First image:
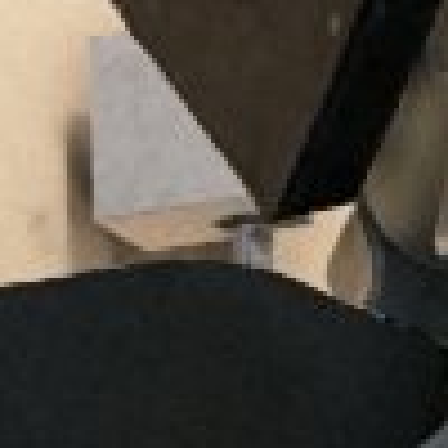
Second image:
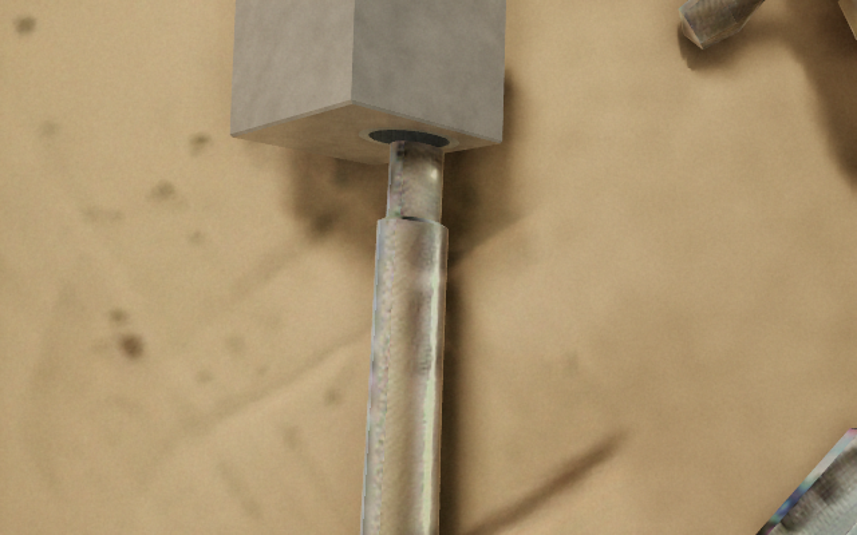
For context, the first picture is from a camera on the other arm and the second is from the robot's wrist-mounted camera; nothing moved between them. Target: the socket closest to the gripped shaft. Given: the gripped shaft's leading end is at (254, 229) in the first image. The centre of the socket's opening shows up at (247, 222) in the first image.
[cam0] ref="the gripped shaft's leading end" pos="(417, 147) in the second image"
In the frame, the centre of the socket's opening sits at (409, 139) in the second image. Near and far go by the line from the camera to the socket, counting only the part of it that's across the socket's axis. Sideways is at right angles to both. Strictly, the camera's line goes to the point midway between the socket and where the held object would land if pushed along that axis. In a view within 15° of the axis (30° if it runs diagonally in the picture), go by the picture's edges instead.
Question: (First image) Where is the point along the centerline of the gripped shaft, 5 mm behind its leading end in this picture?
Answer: (254, 251)

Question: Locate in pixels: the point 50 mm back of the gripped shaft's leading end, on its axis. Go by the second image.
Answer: (406, 391)

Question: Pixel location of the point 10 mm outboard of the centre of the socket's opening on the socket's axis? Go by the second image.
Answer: (408, 187)

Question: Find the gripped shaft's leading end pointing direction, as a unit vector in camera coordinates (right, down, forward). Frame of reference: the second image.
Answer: [0.04, -1.00, 0.06]

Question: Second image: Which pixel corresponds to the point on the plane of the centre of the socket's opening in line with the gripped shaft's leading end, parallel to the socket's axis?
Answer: (417, 139)

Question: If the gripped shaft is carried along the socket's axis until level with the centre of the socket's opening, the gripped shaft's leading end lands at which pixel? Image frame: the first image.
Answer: (253, 222)

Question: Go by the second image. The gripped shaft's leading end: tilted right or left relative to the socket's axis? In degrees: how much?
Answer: right, 1°

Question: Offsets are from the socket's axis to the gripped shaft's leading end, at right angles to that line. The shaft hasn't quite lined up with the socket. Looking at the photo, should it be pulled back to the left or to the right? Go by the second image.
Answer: It should be pulled back to the left.

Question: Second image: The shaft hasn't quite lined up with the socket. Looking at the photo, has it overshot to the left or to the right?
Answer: It has overshot to the right.

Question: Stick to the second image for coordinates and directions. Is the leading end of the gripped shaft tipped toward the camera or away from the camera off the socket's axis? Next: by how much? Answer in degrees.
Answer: away, 1°

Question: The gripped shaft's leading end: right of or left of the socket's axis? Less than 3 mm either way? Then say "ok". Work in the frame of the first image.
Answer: ok
